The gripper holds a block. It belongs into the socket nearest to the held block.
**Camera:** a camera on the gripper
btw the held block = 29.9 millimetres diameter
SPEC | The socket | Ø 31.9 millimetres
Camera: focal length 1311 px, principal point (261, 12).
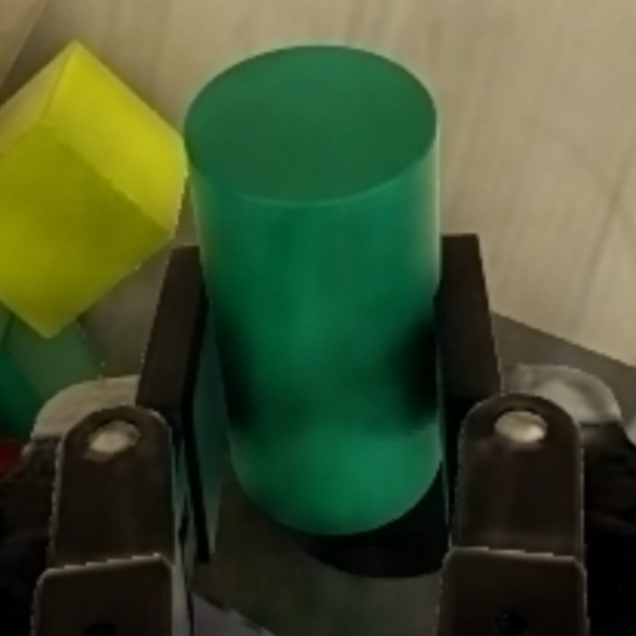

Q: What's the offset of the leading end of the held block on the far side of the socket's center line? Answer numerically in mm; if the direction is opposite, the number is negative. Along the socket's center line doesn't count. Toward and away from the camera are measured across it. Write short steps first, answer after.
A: Leading end at (336, 443), socket at (383, 488)
Gap along the axis ≈ 4.4 mm
Pushed straight in, it lands at (336, 467)
Its miss has a component of 19.9 px away from the camera
Scale that way ≈ 5.1 px/mm
Offset = 19.9 / 5.1 = 3.9 mm
=> 3.9

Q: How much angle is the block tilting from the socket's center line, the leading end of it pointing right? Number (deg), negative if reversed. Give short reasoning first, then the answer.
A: Leading end at (336, 443)
50 mm back along its center line: (314, 177)
If it were straight, that would be at (334, 134)
The difference has a component of 18.3 px left
At about 8.07 px/mm, that's 18.3 / 8.07 = 2.3 mm
Its rear end leans asin(2.3 / 50) = 3° that way, so its leading end points right
=> 3

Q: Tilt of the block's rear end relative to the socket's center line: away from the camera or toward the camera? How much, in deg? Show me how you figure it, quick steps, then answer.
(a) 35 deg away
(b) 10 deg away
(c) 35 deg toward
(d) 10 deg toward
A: If it were straight, the block would be seen about 48° from end-on
It's seen about 38° from end-on
Its rear end leans 48 - 38 = 10° toward the camera, so its leading end points away from the camera
=> d

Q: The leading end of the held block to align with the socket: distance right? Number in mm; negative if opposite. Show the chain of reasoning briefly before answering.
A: Leading end at (336, 443), socket at (383, 488)
Gap along the axis ≈ 4.4 mm
Pushed straight in, it lands at (336, 467)
Its miss has a component of 46.9 px left
Scale that way ≈ 7.07 px/mm
Offset = 46.9 / 7.07 = 6.6 mm
=> 6.6

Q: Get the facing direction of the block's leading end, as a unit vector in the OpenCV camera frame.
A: [0.09, 0.83, 0.56]
